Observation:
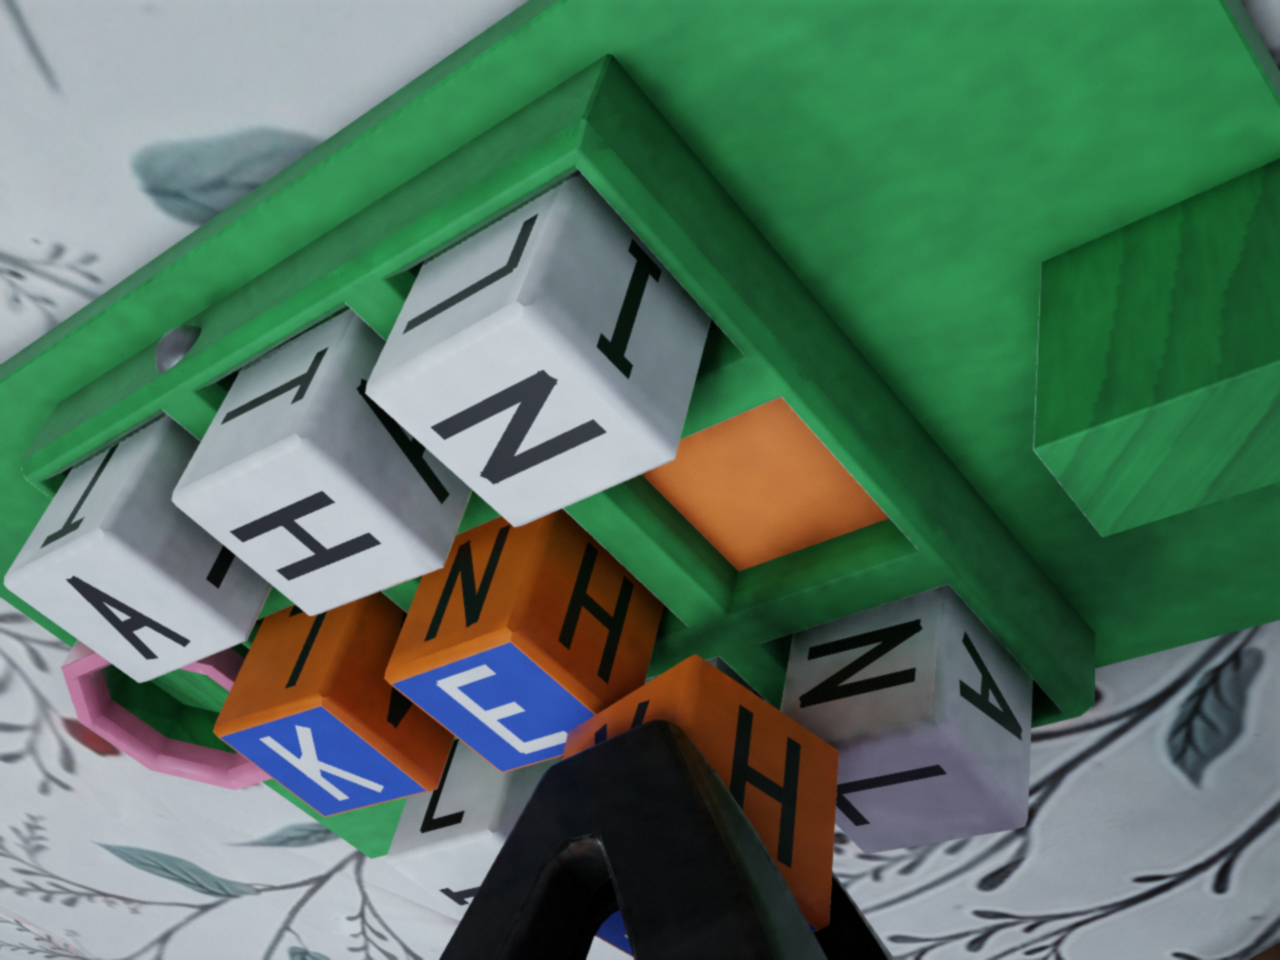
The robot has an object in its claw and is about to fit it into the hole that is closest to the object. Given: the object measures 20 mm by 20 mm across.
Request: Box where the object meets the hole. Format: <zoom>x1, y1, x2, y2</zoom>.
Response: <zoom>360, 270, 1050, 960</zoom>
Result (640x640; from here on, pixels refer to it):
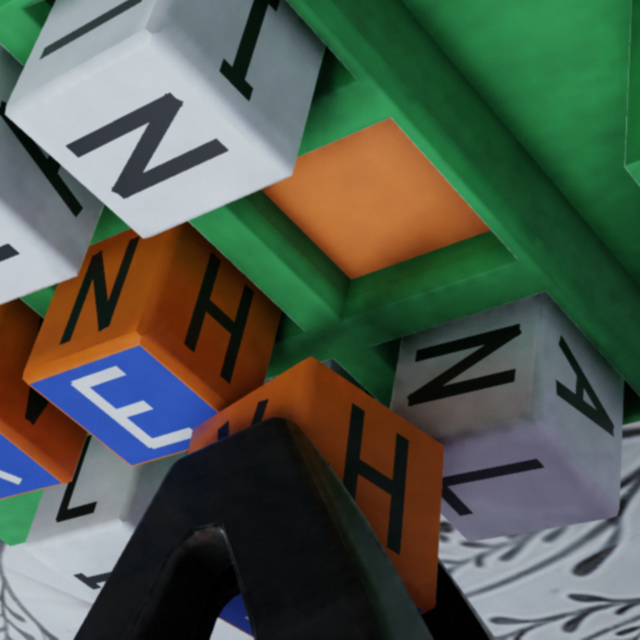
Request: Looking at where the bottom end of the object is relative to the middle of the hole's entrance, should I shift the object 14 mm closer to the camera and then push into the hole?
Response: Not yet. Swing the object's back end 3° left and 4° farther from the camera, pivoting on its leading end. Turn it 11° clockwise, as seen from its back end. Then make that move, and guide it straight in.
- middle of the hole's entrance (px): (364, 227)
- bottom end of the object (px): (318, 433)
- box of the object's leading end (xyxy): [188, 347, 451, 509]
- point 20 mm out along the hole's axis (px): (333, 376)
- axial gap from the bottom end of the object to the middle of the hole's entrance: 18 mm
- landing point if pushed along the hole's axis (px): (344, 306)
